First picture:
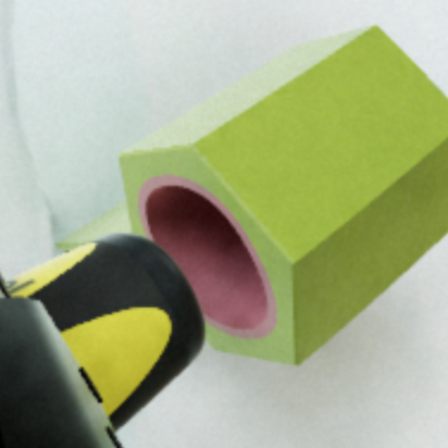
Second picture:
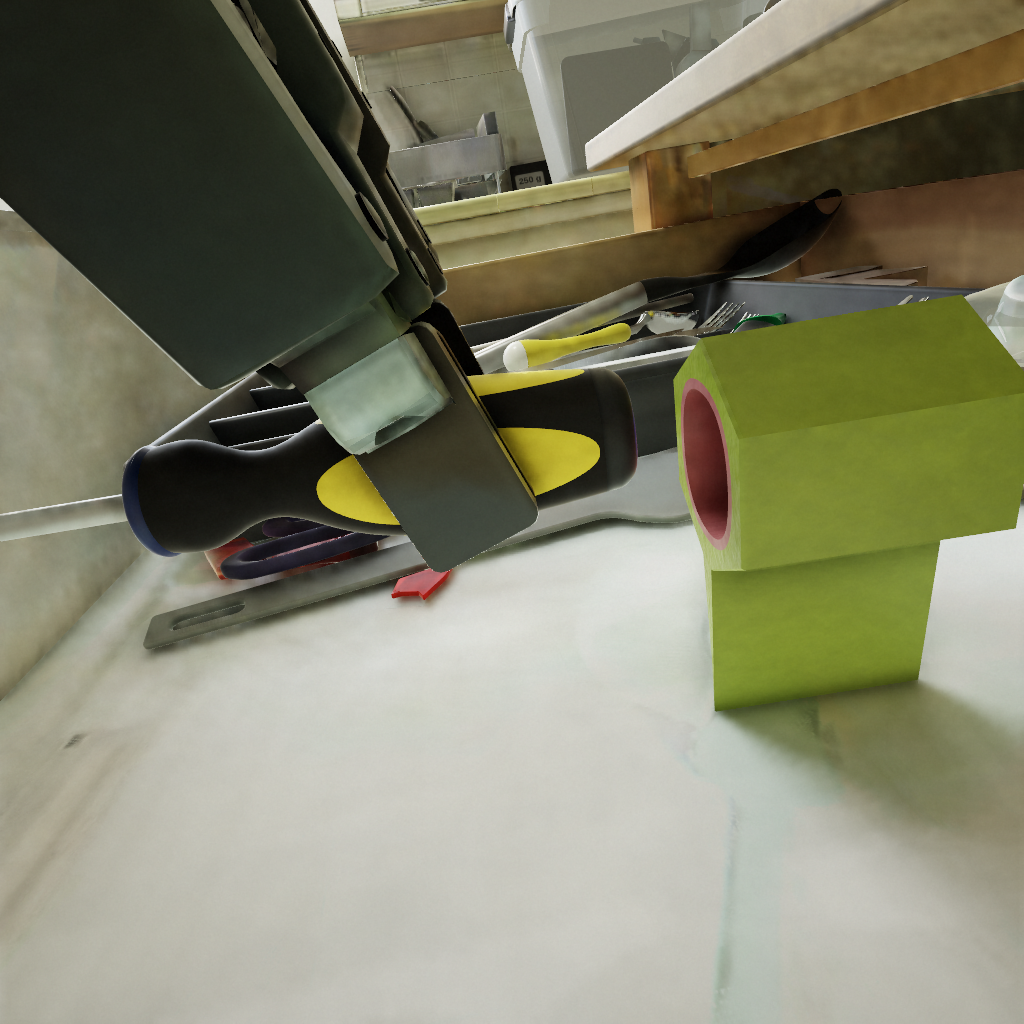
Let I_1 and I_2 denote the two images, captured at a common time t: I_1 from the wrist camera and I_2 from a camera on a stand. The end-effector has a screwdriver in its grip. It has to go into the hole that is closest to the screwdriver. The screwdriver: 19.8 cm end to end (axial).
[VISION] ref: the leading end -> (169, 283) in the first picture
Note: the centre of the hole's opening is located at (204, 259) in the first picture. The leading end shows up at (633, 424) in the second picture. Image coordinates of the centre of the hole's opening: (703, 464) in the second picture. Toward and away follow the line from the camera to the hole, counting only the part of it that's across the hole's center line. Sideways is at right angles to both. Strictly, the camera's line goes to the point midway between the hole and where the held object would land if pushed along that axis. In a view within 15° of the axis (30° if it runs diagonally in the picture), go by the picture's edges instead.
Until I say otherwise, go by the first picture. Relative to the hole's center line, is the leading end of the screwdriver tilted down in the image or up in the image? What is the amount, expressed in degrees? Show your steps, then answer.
Leading end at (169, 283)
10 mm back along its center line: (118, 317)
If it were straight, that would be at (119, 318)
The difference has a component of 0.7 px up in the image
At about 6.68 px/mm, that's 0.7 / 6.68 = 0.1 mm
Its rear end leans asin(0.1 / 10) = 1° that way, so its leading end points down in the image
=> Down, 1°
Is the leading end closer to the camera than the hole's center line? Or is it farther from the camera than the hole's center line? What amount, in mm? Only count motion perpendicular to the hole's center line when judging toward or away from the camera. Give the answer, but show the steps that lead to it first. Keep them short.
The first picture: leading end at (169, 283), hole at (204, 259)
The second picture: leading end at (633, 424), hole at (703, 464)
Let g be the gap along the axis, d the offset away from the first picture's camera, and s the offset downward in the first picture
s ≈ 0.0 mm
In the first picture it looks 6.5 mm out along the axis: 0.89 g + 0.45 d = 6.5
In the second picture it looks -9.7 mm across the axis (down is positive): 1.0 d + 0.04 s = -9.7
Solving: g = 12.2 mm, d = -9.7 mm
=> Closer, 9.7 mm
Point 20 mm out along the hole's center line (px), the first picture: (112, 323)
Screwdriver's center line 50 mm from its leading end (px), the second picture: (378, 466)
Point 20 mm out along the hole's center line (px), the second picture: (600, 480)
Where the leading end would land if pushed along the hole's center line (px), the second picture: (696, 413)
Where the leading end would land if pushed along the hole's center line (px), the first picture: (226, 242)
